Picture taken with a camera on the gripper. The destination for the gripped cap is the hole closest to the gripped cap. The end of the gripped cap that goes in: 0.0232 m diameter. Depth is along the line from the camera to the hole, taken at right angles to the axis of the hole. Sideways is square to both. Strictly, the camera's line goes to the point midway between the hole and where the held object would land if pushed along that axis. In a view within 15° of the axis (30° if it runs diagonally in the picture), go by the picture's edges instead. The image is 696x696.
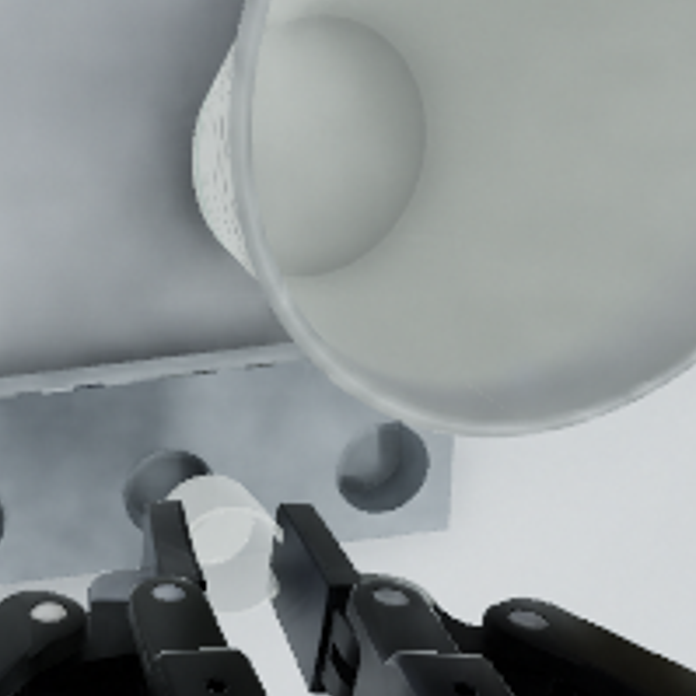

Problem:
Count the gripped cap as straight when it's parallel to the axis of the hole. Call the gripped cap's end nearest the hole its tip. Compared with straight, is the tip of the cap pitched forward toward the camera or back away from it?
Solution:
The tip is pitched back away from the camera.

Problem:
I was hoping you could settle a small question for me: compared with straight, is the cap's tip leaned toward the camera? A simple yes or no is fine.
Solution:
No

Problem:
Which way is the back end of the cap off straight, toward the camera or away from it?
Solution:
Toward the camera, by 4°.

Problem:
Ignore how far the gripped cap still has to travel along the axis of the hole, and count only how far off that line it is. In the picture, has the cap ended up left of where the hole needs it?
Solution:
No
